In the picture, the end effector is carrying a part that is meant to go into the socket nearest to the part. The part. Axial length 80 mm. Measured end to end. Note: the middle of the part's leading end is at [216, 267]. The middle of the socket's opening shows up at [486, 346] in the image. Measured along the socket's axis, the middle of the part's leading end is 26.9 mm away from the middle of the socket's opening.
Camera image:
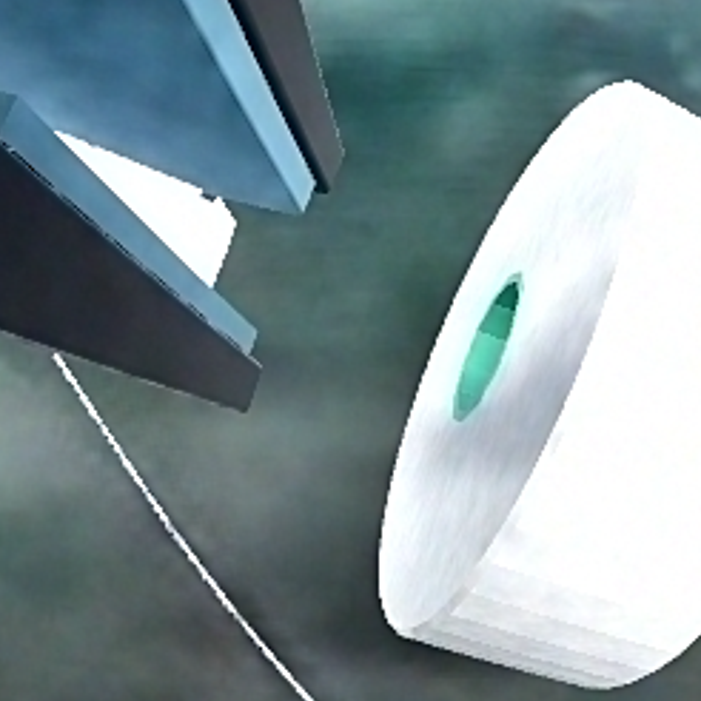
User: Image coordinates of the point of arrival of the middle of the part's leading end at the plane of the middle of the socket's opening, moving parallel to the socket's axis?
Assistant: [480, 372]

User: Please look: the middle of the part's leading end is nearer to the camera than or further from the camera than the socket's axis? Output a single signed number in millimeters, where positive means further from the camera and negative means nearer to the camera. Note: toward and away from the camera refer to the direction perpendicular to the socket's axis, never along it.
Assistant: -1.9

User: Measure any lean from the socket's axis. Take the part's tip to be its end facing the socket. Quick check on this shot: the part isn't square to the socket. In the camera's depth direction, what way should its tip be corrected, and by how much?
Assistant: Toward the camera, 9°

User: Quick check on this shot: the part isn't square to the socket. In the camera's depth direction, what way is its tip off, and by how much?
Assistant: Away from the camera, 9°

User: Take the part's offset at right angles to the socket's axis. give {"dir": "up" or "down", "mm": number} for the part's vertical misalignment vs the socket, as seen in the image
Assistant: {"dir": "down", "mm": 2.6}
